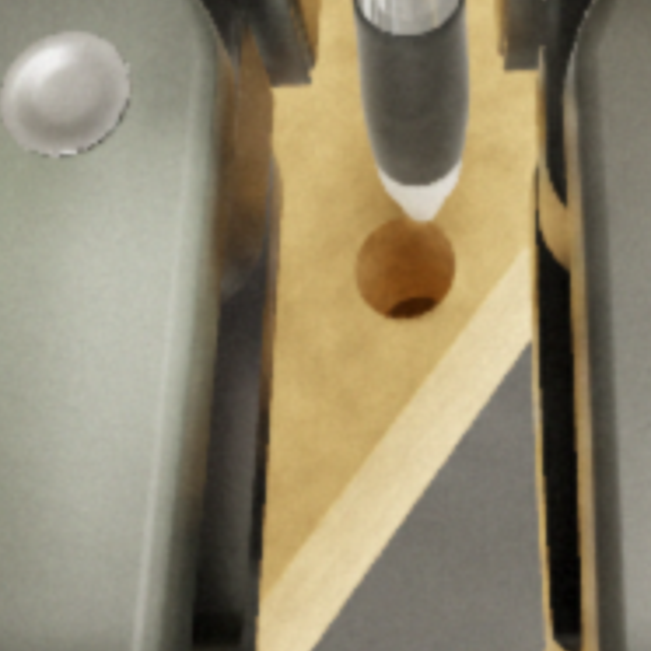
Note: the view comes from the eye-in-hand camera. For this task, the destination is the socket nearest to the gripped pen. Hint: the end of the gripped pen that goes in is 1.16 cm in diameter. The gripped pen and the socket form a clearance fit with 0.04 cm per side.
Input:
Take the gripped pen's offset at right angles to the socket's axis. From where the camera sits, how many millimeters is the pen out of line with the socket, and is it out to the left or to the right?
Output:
3.1 mm, to the right
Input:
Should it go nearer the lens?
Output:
Yes
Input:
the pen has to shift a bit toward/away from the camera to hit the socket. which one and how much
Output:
toward, 6.7 mm
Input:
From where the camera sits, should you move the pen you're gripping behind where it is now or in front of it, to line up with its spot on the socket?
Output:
In front
